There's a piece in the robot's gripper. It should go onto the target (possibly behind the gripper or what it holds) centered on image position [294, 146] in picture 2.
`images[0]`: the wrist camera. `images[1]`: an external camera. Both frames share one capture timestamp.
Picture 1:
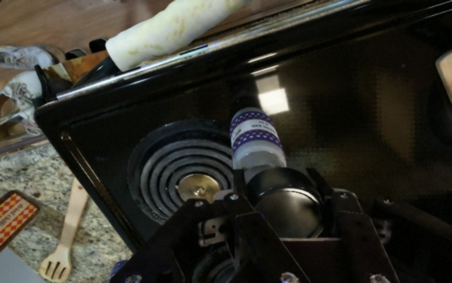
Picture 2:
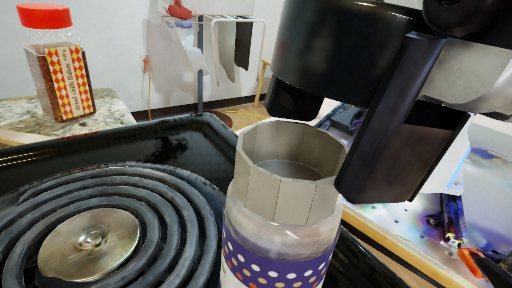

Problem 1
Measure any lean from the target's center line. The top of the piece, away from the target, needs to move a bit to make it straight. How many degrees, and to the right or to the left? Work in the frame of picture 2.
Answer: 5° to the left
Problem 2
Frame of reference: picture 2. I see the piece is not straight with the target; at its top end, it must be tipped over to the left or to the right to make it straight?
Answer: It must be tipped to the left.
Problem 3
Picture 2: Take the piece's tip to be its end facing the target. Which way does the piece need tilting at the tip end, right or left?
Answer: Right
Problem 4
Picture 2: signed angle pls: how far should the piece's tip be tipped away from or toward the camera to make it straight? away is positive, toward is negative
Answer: +4°
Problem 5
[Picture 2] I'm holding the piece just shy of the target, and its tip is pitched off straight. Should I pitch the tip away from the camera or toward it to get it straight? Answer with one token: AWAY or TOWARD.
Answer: AWAY
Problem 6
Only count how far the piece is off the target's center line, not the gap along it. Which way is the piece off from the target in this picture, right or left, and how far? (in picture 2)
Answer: Right, 10.4 mm
